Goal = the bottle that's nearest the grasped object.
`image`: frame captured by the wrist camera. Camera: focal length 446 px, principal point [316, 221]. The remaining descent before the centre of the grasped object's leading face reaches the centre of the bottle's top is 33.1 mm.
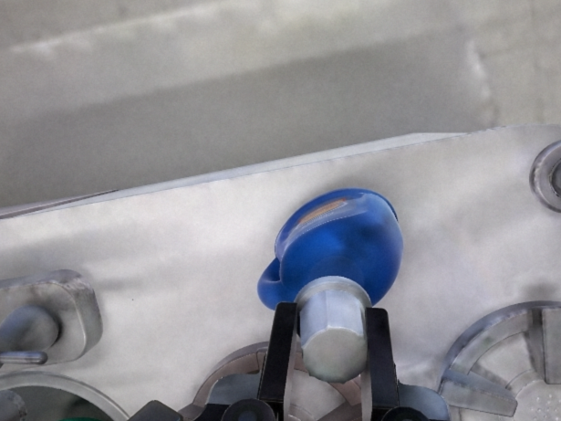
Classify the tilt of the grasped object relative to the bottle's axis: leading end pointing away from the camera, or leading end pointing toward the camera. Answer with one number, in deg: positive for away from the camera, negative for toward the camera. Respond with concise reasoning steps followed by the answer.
If it were straight, the grasped object would be seen about 22° from end-on
It's seen about 32° from end-on
Its tail end leans 32 - 22 = 10° away from the camera, so its leading end points toward the camera
Final answer: -10
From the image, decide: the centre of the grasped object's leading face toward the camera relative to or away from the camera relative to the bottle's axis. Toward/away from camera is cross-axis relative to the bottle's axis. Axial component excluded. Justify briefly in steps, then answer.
Leading end at [332, 310], bottle at [335, 282]
Gap along the axis ≈ 33.1 mm
Pushed straight on, it lands at [334, 279]
Its miss has a component of 3.8 px toward the camera
Scale that way ≈ 2.38 px/mm
Offset = 3.8 / 2.38 = 1.6 mm
Final answer: Toward
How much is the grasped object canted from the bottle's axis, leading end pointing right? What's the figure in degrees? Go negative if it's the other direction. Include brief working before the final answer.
Leading end at [332, 310]
20 mm back along its center line: [335, 348]
If it were straight, that would be at [329, 337]
The difference has a component of 6.7 px right
At about 3.5 px/mm, that's 6.7 / 3.5 = 1.9 mm
Its tail end leans asin(1.9 / 20) = 5° that way, so its leading end points left
Final answer: -5
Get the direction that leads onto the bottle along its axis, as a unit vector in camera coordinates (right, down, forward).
[0.07, -0.19, 0.98]
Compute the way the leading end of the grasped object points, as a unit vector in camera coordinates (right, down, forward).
[-0.02, -0.36, 0.93]
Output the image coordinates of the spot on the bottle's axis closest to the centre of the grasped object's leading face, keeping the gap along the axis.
[332, 315]
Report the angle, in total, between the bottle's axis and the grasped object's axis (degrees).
11
